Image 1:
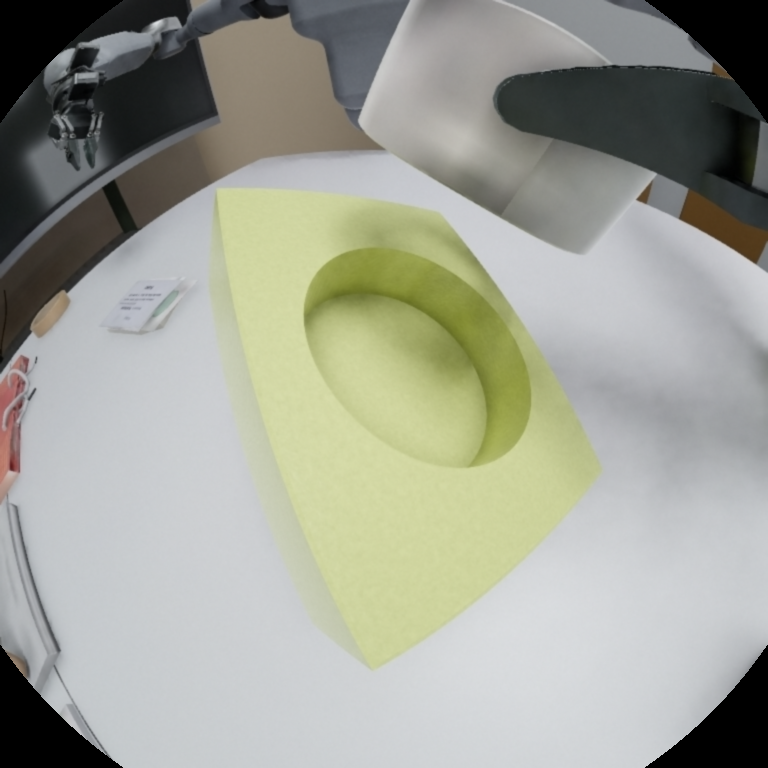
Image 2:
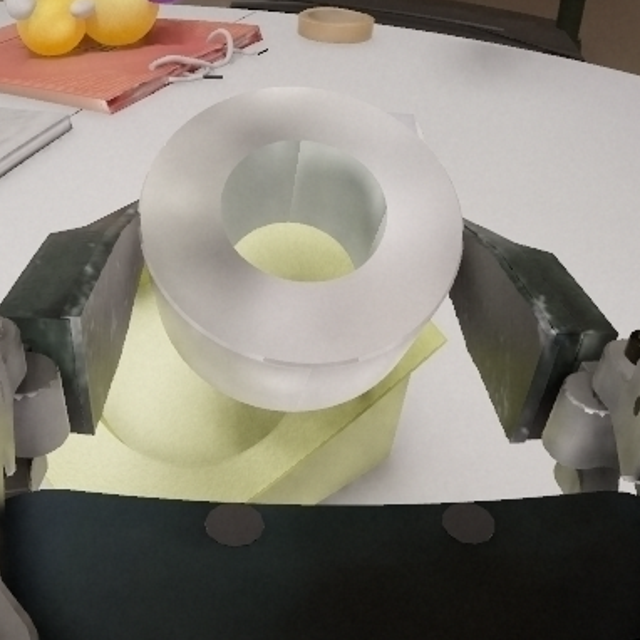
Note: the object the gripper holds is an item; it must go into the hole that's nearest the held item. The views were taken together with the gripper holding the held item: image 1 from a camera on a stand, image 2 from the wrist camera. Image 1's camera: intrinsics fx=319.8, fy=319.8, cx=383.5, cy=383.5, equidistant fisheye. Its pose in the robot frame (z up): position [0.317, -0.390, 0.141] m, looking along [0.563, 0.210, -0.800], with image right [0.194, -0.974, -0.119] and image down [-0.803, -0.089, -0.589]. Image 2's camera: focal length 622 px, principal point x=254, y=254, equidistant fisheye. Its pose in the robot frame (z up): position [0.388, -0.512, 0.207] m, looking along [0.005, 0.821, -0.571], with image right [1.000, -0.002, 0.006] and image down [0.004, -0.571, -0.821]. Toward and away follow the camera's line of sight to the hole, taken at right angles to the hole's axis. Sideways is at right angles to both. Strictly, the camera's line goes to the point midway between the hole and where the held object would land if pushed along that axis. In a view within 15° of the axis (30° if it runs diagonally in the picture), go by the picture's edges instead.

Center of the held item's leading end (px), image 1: x=483, y=169
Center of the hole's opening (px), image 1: x=436, y=336
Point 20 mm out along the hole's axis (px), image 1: x=487, y=280
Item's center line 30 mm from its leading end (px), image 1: x=545, y=71
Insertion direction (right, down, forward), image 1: [-0.42, 0.48, 0.77]
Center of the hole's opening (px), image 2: x=189, y=351
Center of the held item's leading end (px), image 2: x=290, y=280
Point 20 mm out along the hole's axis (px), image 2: x=184, y=331
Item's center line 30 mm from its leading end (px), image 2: x=302, y=213
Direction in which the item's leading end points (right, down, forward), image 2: [-0.03, 0.47, 0.88]
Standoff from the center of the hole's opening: 34.2 mm
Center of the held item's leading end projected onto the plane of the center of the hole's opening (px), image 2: x=279, y=323
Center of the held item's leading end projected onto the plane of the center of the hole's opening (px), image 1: x=416, y=264
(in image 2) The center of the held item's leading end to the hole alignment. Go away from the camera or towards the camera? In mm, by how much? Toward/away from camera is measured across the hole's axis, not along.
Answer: Towards, 8.8 mm
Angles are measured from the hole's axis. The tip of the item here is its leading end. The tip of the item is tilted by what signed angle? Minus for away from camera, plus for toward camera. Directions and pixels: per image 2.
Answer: +4°
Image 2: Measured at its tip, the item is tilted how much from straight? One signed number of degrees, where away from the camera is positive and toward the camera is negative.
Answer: -4°
